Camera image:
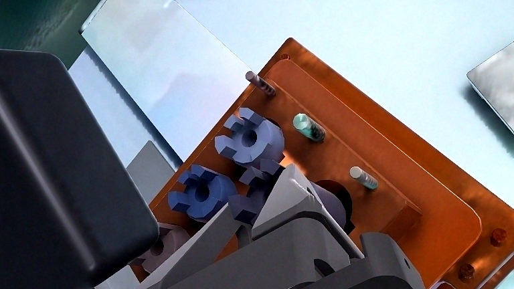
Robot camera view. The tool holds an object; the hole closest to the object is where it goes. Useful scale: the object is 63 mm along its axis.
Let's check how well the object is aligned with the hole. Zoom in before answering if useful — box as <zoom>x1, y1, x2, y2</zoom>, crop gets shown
<zoom>200, 139, 350, 289</zoom>
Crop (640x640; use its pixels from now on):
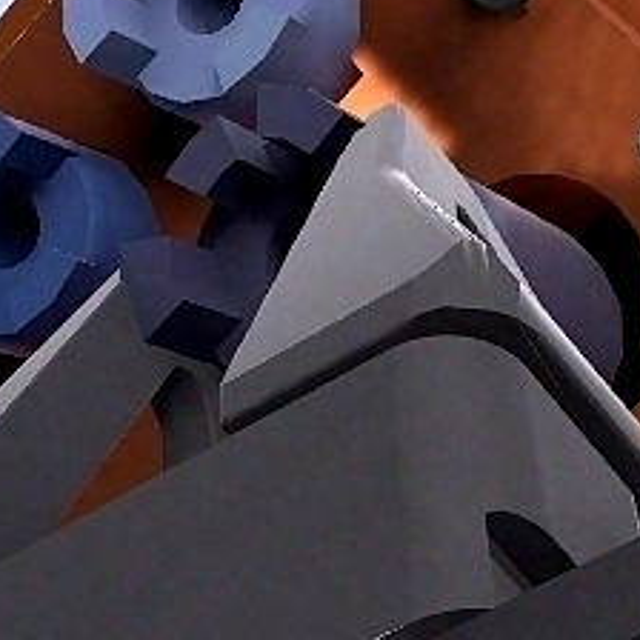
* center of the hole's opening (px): [546, 302]
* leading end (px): [510, 343]
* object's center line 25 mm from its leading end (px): [419, 305]
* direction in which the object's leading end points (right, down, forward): [0.50, 0.29, 0.81]
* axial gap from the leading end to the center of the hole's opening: 1.7 mm
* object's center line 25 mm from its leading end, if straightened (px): [421, 312]
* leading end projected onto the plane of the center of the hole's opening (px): [516, 345]
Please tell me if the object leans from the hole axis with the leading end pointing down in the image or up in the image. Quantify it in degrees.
1 deg down
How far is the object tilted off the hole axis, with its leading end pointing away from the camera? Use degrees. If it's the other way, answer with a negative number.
-1
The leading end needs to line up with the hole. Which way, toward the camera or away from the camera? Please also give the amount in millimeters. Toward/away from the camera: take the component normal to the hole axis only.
1.8 mm toward
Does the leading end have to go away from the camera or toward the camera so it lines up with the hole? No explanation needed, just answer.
toward
